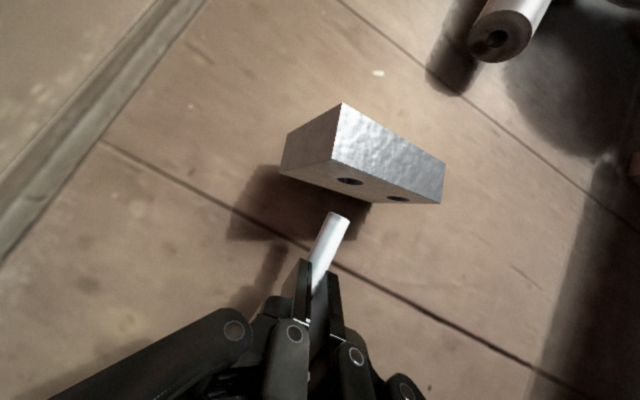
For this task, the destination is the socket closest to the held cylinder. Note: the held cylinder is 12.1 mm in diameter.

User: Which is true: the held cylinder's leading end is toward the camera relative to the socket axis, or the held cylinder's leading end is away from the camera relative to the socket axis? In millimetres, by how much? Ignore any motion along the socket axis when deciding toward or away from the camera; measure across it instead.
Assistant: Can't tell exactly from this view: somewhere between 3 mm toward and 7 mm away. I'd look again from closer, or from another side.

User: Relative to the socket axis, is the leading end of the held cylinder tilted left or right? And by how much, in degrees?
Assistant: right, 15 deg
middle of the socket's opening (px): [350, 181]
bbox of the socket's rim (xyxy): [336, 177, 363, 185]
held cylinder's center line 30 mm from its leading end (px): [314, 268]
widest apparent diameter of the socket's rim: 27 px
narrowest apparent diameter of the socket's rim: 6 px
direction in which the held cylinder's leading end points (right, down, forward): [0.44, -0.89, 0.11]
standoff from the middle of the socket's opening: 18 mm
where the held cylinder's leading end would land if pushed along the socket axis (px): [345, 182]
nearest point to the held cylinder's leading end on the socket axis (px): [343, 216]
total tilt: 15 deg
